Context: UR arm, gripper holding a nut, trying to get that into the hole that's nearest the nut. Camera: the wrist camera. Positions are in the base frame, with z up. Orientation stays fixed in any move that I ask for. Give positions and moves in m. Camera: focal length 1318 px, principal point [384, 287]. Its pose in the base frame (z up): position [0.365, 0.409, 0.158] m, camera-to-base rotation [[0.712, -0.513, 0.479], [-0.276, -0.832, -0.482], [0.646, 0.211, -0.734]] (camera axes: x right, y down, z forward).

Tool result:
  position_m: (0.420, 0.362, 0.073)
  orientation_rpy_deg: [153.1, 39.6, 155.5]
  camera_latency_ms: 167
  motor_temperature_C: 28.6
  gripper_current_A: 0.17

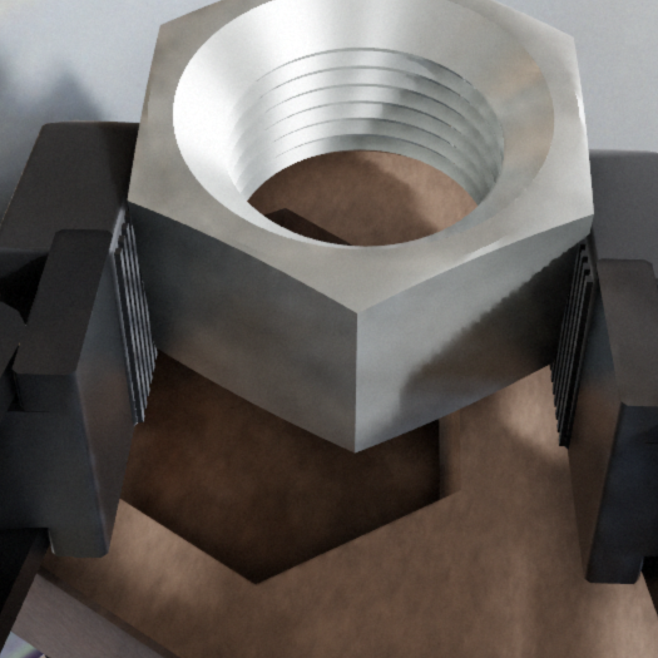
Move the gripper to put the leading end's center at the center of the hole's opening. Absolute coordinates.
(0.411, 0.355, 0.067)
